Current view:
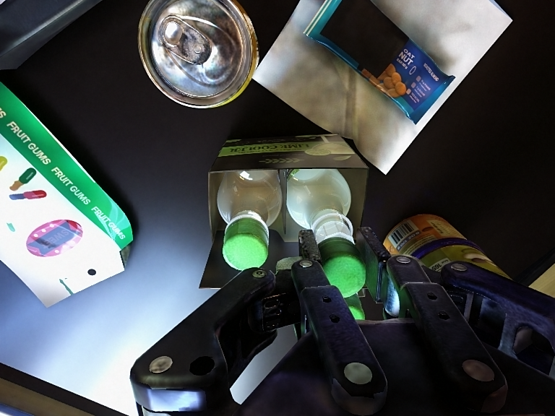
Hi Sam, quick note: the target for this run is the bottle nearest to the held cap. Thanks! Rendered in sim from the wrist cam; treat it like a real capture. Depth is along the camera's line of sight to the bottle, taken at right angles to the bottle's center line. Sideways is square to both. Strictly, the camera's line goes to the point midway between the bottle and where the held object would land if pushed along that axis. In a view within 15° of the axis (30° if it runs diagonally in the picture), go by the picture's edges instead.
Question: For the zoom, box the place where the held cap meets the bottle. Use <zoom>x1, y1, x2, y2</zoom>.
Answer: <zoom>270, 190, 370, 290</zoom>
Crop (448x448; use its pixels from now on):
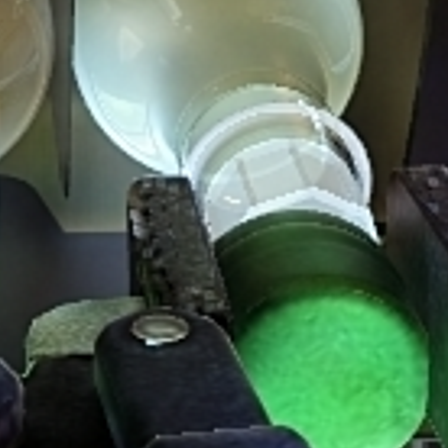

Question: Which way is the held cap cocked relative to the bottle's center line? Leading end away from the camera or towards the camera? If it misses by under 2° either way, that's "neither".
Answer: Away

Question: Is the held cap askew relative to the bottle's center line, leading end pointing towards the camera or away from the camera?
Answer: Away

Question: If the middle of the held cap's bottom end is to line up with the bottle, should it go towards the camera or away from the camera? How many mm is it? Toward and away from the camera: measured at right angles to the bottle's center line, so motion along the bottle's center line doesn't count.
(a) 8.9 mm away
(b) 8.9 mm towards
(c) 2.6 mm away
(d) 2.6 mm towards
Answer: c

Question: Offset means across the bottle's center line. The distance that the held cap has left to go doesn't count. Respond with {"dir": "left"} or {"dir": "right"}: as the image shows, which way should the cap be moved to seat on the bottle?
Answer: {"dir": "right"}

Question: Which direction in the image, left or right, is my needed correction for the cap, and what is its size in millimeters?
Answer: Right, 3.4 mm

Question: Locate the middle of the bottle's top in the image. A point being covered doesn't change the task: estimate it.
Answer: (301, 259)

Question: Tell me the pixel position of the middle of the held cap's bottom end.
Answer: (290, 309)

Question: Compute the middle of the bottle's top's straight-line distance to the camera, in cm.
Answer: 18.8 cm

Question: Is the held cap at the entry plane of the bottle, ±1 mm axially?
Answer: No

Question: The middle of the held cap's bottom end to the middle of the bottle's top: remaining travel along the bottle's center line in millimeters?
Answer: 13.0 mm

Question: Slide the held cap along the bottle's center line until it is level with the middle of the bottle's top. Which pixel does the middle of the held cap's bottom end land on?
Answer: (269, 251)

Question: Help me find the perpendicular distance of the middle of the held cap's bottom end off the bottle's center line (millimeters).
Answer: 4.3
